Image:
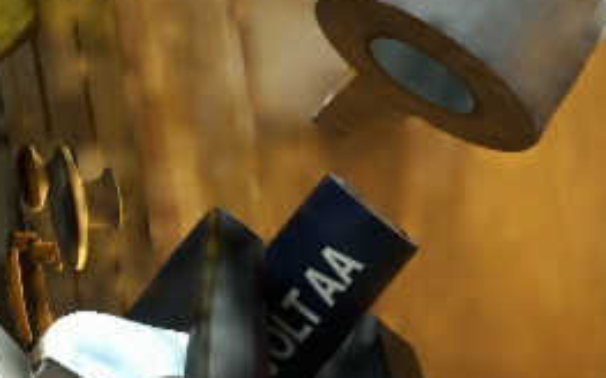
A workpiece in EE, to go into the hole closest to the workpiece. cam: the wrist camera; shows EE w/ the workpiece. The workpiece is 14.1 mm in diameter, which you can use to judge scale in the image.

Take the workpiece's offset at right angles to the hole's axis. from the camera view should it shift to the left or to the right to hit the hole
to the left

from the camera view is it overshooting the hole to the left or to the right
to the right

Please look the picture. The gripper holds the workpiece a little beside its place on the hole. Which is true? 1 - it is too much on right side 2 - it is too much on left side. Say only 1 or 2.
1

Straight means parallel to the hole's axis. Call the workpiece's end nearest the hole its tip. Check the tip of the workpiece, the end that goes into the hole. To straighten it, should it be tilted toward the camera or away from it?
Away from it

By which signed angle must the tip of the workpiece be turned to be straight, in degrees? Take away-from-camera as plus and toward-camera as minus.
+15°

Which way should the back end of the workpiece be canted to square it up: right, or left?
It should be canted right.

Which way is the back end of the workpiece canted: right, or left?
It's canted left.

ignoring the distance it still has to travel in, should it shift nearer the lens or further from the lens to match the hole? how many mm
further from the lens, 5 mm
